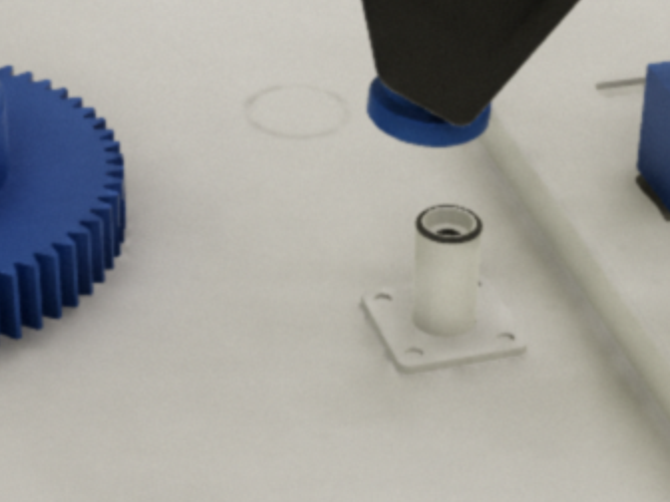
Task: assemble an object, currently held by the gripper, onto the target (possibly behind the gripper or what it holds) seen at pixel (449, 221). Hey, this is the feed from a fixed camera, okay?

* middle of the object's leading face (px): [427, 117]
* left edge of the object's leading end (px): [365, 110]
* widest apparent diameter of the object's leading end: 123 px
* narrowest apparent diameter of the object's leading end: 61 px
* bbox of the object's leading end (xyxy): [366, 87, 488, 149]
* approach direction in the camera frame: [-0.11, 0.79, 0.60]
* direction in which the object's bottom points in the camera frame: [-0.16, 0.80, 0.58]
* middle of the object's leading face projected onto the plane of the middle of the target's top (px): [421, 247]
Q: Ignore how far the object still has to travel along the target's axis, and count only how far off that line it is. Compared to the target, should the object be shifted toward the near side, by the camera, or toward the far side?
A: Toward the far side, 6 mm.
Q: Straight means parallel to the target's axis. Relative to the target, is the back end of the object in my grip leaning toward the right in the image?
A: Yes
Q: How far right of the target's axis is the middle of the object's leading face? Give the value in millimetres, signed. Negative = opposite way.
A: -3
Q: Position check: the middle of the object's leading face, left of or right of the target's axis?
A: left
